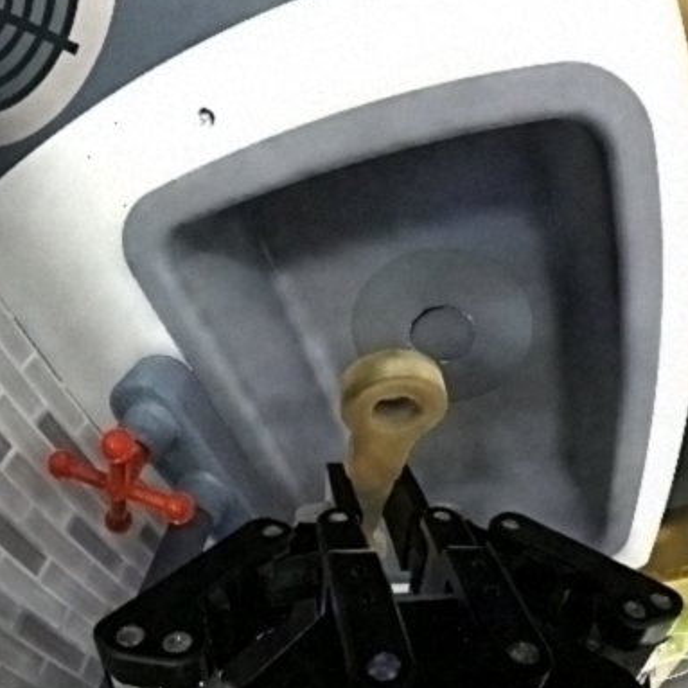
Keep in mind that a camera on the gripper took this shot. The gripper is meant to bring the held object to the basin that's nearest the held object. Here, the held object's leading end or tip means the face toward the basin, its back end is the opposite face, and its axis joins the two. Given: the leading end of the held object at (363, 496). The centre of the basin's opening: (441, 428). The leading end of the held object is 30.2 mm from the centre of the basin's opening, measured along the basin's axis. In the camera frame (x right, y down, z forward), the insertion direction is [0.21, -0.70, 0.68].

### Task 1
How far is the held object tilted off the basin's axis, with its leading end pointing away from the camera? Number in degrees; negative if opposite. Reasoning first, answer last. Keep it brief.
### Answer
Leading end at (363, 496)
10 mm back along its center line: (366, 519)
If it were straight, that would be at (361, 516)
The difference has a component of 2.9 px away from the camera
At about 1.54 px/mm, that's 2.9 / 1.54 = 1.9 mm
Its back end leans asin(1.9 / 10) = 11° that way, so its leading end points towards the camera
So: -11
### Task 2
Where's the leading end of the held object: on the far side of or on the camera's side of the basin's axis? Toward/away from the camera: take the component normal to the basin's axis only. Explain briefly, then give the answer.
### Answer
Leading end at (363, 496), basin at (441, 428)
Gap along the axis ≈ 30.2 mm
Pushed straight in, it lands at (371, 441)
Its miss has a component of 17.1 px away from the camera
Scale that way ≈ 1.7 px/mm
Offset = 17.1 / 1.7 = 10.1 mm
So: far side
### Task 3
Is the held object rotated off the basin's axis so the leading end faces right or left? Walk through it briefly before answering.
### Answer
Leading end at (363, 496)
10 mm back along its center line: (366, 519)
If it were straight, that would be at (361, 516)
The difference has a component of 5.2 px right
At about 2.61 px/mm, that's 5.2 / 2.61 = 2.0 mm
Its back end leans asin(2.0 / 10) = 12° that way, so its leading end points left
So: left
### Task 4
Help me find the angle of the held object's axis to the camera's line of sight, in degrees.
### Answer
62°
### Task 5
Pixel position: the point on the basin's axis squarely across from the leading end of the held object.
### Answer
(442, 484)
